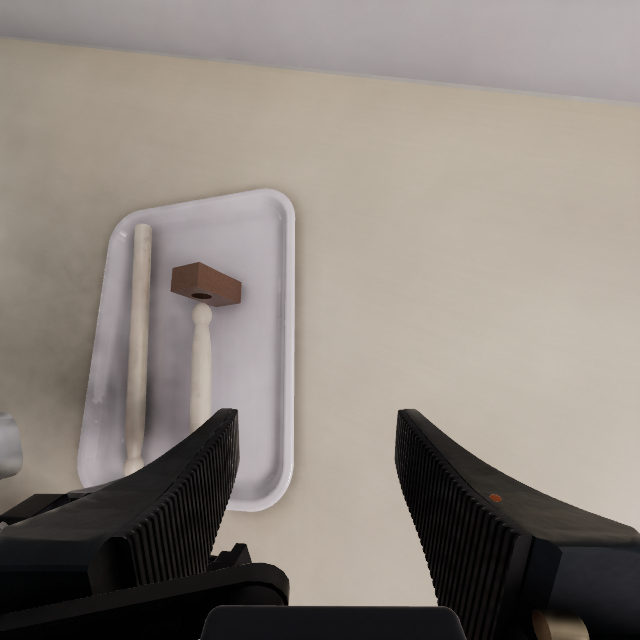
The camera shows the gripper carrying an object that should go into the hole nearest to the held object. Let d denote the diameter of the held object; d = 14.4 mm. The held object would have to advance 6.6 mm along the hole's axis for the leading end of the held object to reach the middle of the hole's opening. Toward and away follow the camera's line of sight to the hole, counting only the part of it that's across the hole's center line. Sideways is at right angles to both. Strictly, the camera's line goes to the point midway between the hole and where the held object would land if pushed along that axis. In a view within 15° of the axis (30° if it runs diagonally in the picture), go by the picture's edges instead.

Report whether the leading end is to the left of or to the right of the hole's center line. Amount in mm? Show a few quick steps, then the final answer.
Leading end at [202, 302], hole at [201, 296]
Gap along the axis ≈ 6.6 mm
Pushed straight in, it lands at [202, 294]
Its miss has a component of 1.0 px to the right
Scale that way ≈ 1.35 px/mm
Offset = 1.0 / 1.35 = 0.7 mm
Answer: 0.7 mm right
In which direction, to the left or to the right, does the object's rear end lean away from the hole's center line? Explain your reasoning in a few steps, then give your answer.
Leading end at [202, 302]
50 mm back along its center line: [201, 367]
If it were straight, that would be at [197, 367]
The difference has a component of 4.0 px to the right
At about 1.44 px/mm, that's 4.0 / 1.44 = 2.8 mm
Its rear end leans asin(2.8 / 50) = 3° that way, so its leading end points to the left
Answer: right
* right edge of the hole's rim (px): [211, 297]
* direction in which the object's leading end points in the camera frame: [-0.08, -0.96, 0.25]
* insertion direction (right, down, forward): [-0.01, -0.97, 0.23]
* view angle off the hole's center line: 73°
